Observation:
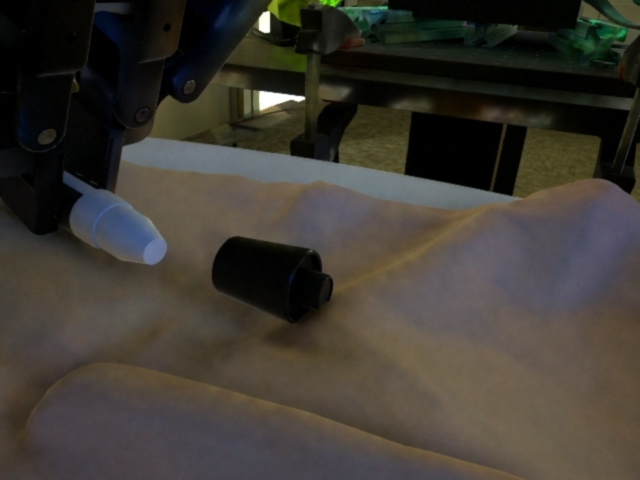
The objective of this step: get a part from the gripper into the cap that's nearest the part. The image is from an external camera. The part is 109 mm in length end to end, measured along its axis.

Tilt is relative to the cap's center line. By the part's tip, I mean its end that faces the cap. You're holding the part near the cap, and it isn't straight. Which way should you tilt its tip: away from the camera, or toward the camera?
away
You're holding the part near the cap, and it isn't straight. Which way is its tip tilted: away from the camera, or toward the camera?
toward
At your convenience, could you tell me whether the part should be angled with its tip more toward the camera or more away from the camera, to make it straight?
Away
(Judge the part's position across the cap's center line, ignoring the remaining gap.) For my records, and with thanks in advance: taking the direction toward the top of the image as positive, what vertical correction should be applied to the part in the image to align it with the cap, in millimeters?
+2.5 mm
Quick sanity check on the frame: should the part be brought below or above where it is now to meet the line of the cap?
Above
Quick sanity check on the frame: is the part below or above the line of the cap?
Below
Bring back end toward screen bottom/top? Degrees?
Toward screen bottom, 11°
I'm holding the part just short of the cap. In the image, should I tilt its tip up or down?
Up
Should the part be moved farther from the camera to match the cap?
Yes
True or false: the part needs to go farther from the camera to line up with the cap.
True
